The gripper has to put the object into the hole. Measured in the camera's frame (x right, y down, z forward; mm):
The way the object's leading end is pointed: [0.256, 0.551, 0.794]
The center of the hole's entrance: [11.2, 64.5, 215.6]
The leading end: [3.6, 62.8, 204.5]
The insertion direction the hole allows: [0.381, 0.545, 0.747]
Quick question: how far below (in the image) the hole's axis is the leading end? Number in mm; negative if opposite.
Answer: 5

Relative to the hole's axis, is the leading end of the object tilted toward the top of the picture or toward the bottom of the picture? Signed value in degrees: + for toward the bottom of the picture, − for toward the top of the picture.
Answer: -1

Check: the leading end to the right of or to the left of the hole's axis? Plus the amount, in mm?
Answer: 3 mm left

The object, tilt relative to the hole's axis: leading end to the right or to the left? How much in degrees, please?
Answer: 8 degrees left
